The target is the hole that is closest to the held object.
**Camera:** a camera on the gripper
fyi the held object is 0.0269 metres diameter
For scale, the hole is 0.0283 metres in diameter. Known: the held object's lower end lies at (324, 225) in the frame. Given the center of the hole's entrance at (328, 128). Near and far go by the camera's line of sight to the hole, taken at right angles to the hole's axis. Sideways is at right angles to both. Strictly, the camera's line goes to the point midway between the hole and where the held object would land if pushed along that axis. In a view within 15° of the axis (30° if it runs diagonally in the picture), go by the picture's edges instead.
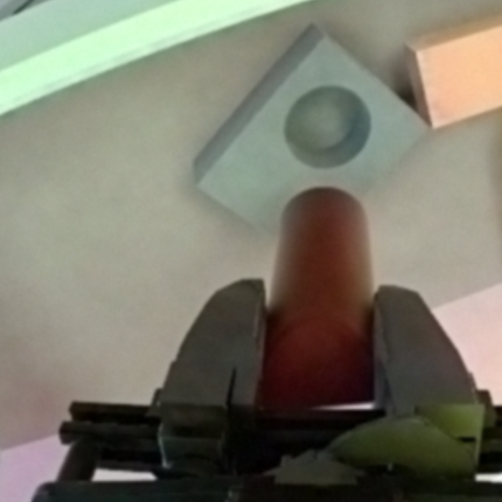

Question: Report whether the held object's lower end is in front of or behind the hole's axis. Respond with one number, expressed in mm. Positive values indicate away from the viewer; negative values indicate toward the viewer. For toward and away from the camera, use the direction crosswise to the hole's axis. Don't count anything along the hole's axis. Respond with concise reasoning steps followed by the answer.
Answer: Leading end at (324, 225), hole at (328, 128)
Gap along the axis ≈ 24.4 mm
Pushed straight in, it lands at (308, 190)
Its miss has a component of 46.9 px away from the viewer
Scale that way ≈ 2.77 px/mm
Offset = 46.9 / 2.77 = 16.9 mm
Answer: 16.9
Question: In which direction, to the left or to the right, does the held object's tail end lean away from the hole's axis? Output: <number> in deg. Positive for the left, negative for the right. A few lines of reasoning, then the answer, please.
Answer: Leading end at (324, 225)
50 mm back along its center line: (321, 329)
If it were straight, that would be at (368, 326)
The difference has a component of 42.5 px to the left
At about 4.21 px/mm, that's 42.5 / 4.21 = 10.1 mm
Its tail end leans asin(10.1 / 50) = 12° that way, so its leading end points to the right
Answer: 12
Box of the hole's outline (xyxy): [283, 85, 371, 168]
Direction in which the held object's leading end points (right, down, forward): [0.00, -0.50, 0.87]
